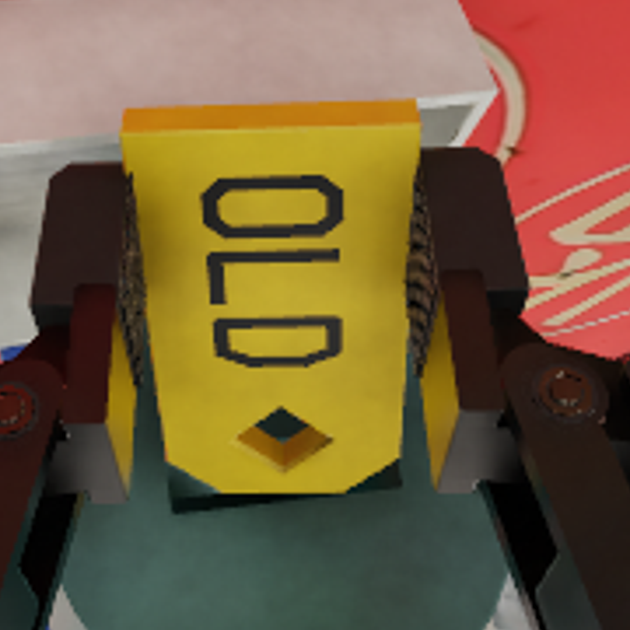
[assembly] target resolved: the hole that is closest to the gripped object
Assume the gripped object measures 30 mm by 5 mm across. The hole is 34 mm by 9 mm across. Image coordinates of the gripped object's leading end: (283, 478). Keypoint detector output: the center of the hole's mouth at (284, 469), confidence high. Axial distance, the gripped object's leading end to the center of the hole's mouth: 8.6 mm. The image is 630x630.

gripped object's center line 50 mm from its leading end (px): (272, 186)
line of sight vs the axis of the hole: 20.3°
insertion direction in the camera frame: [-0.16, 0.50, 0.85]
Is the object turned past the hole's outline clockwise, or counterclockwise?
clockwise
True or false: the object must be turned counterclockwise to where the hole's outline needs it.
True
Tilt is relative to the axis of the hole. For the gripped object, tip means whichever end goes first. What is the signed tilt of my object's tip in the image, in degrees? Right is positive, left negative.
11.6°
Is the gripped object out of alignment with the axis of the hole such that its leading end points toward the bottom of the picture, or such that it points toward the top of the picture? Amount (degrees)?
down, 20.7°
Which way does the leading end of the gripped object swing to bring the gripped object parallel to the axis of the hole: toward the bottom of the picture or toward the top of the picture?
up
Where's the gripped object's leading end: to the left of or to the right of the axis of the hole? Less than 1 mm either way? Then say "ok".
left
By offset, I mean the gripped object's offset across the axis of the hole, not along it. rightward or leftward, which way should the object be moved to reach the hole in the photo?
rightward
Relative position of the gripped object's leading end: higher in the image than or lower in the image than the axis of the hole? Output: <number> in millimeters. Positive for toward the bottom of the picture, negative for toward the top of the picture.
+3.8
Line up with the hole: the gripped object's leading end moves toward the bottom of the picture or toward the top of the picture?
up
